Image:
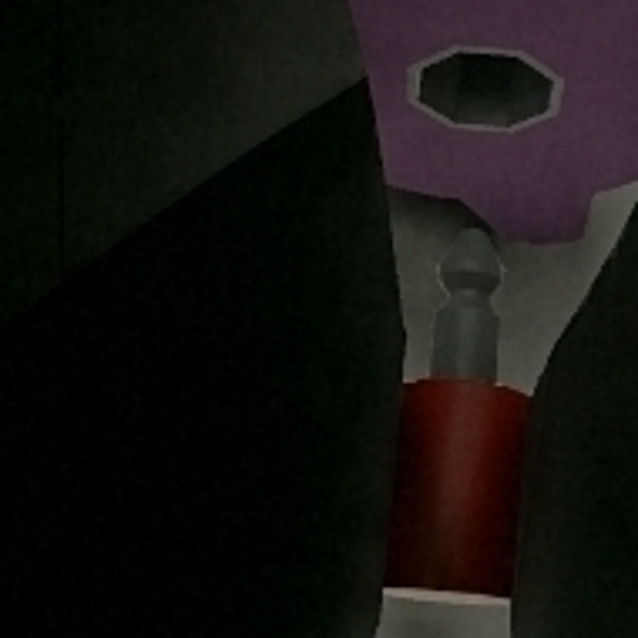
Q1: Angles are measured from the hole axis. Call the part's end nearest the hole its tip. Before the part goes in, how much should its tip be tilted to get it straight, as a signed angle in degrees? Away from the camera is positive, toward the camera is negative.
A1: +5°
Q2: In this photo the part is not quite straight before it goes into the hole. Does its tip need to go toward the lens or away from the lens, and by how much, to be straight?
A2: Away from the lens, 5°
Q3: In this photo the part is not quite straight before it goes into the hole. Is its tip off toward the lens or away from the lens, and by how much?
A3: Toward the lens, 5°
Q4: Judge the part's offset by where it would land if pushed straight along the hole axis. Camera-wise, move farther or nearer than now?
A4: Nearer
